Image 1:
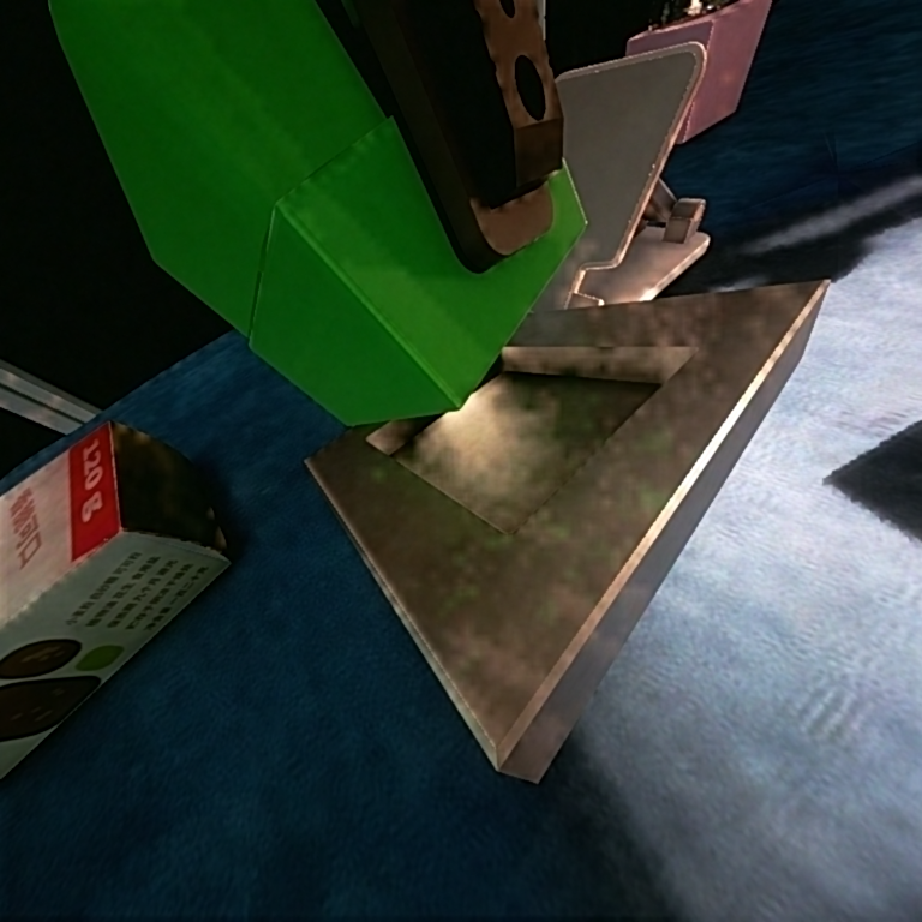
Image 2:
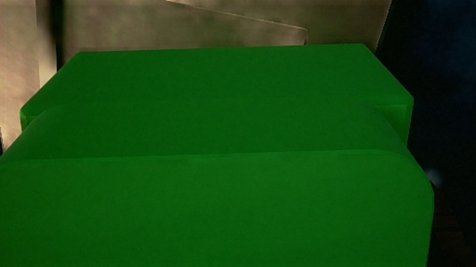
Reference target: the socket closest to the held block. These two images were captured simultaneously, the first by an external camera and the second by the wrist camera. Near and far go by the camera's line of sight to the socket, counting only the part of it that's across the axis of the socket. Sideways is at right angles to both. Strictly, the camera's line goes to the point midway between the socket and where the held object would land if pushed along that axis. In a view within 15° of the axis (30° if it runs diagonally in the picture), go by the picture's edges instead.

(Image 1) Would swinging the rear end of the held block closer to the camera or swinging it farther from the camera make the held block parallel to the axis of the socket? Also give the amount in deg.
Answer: 1 degree farther
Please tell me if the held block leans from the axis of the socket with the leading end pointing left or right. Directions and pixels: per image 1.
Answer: Right
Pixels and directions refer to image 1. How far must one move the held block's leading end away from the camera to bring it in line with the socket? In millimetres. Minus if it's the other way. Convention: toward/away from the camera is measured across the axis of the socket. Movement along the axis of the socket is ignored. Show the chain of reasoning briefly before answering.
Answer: Image 1: leading end at (446, 345), socket at (501, 401)
Image 2: leading end at (219, 170), socket at (157, 110)
Let g be the gap along the axis, d the offset away from image 1's camera, and s the offset to the right in image 1
s ≈ -9.2 mm
In image 1 it looks 21.6 mm out along the axis: 0.88 g + 0.47 d + 0.03 s = 21.6
In image 2 it looks 20.0 mm across the axis (right is positive): 0.97 d - 0.26 s = 20.0
Solving: g = 15.2 mm, d = 18.2 mm
=> -18.2
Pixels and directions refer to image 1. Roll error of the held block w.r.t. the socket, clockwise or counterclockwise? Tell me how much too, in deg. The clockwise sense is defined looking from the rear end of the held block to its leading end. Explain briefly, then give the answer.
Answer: Across its leading end, its midline runs from (388, 423) to (492, 283)
Matched to the socket, that would run from (381, 422) to (504, 277)
So it's rolled about 10° counterclockwise
=> 10 degrees counterclockwise
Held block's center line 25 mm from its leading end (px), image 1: (385, 267)
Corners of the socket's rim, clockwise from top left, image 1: (364, 439), (493, 346), (700, 346), (523, 546)
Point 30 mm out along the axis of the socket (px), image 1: (463, 285)
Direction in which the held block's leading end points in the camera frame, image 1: [0.61, 0.59, 0.53]
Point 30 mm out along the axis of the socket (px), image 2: (119, 184)
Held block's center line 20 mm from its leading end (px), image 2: (217, 213)
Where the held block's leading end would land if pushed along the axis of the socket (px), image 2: (230, 134)
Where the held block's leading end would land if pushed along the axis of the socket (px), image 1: (464, 388)
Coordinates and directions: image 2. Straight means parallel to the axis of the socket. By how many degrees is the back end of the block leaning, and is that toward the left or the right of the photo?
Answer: 5°, toward the right.
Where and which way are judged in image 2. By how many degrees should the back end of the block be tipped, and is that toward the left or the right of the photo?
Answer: 5°, toward the left.
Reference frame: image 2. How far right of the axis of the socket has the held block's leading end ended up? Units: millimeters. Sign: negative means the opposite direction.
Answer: 20.3
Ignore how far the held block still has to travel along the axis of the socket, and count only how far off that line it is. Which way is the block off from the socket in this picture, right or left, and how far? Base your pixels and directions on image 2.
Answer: Right, 20.3 mm
